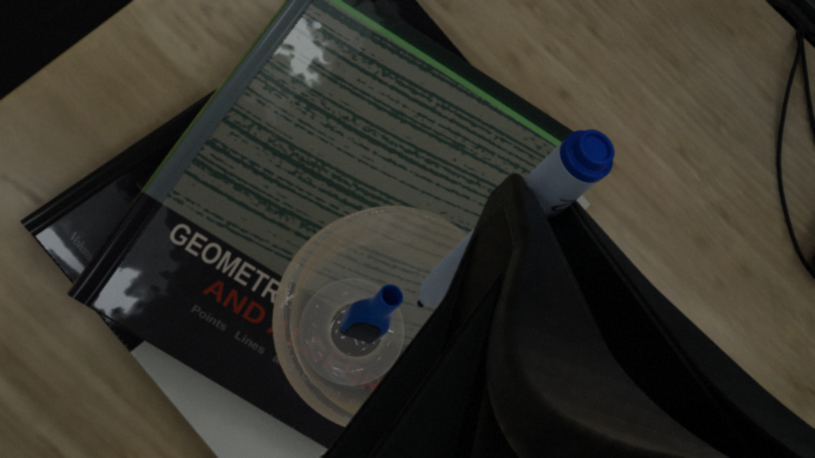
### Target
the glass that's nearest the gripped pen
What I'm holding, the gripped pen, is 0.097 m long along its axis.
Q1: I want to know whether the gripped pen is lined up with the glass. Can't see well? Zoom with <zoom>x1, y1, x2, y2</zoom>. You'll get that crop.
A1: <zoom>220, 8, 670, 458</zoom>
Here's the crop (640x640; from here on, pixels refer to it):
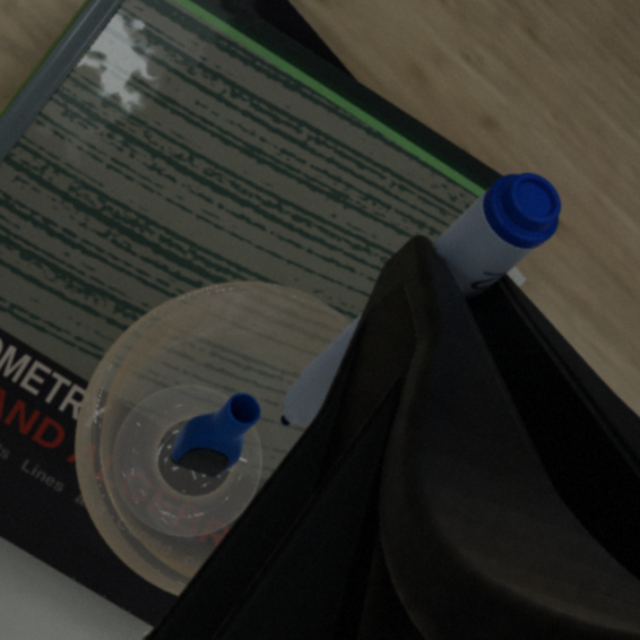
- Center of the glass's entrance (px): (253, 435)
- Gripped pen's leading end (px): (284, 421)
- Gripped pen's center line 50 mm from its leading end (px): (381, 334)
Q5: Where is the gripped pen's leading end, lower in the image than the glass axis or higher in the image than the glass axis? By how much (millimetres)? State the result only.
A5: Higher, 1.1 mm
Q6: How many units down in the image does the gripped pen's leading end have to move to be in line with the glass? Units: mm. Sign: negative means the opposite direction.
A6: 1.1
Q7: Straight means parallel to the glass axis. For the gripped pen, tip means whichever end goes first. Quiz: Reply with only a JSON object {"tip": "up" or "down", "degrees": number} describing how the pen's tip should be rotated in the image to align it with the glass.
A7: {"tip": "up", "degrees": 12}
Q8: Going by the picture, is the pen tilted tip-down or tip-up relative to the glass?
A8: tip-down
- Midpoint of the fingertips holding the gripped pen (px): (439, 262)
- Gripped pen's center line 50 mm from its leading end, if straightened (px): (352, 395)
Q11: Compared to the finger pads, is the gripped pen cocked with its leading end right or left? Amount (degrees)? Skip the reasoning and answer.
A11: 0°
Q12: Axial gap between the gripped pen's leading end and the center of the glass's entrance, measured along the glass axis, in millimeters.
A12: Can't tell exactly when looking along the axis: probably 14 to 38 mm. A look from the side would help.
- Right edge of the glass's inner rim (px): (396, 438)
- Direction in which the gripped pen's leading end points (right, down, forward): [-0.31, 0.39, 0.86]
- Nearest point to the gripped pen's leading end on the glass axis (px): (280, 426)
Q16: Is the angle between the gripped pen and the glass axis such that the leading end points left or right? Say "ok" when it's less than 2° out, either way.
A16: Left
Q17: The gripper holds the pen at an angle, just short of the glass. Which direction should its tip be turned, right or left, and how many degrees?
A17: Right, 7 degrees
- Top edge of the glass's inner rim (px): (253, 289)
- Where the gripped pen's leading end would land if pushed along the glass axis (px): (257, 431)
